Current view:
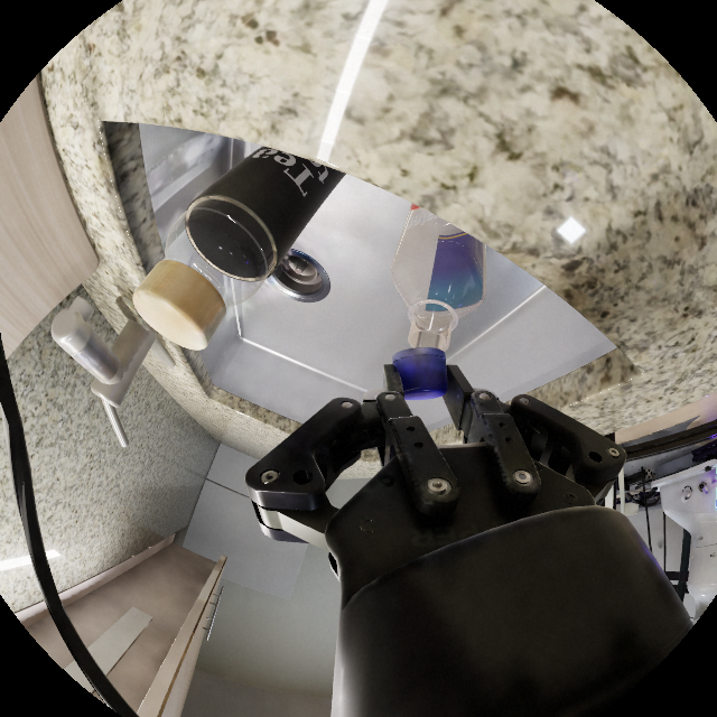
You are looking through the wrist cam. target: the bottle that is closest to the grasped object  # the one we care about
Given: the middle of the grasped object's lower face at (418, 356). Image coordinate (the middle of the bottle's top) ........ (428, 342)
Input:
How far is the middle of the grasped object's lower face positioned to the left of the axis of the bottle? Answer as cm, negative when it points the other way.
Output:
0.40
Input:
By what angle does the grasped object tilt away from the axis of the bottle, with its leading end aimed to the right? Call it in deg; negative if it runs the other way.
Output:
-15
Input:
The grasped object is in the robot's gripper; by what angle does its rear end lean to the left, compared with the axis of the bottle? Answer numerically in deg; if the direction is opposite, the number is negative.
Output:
-15
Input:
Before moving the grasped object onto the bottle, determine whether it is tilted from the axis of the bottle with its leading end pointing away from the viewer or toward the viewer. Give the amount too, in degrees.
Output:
Toward, 14 deg
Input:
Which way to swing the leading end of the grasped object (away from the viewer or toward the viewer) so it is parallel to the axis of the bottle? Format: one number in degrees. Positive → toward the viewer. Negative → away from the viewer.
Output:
-14
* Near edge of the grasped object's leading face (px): (422, 346)
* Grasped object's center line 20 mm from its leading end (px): (421, 390)
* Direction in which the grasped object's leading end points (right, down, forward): [-0.01, -0.95, 0.31]
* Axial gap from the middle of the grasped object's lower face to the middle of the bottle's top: 1.15 cm
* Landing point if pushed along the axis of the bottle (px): (422, 340)
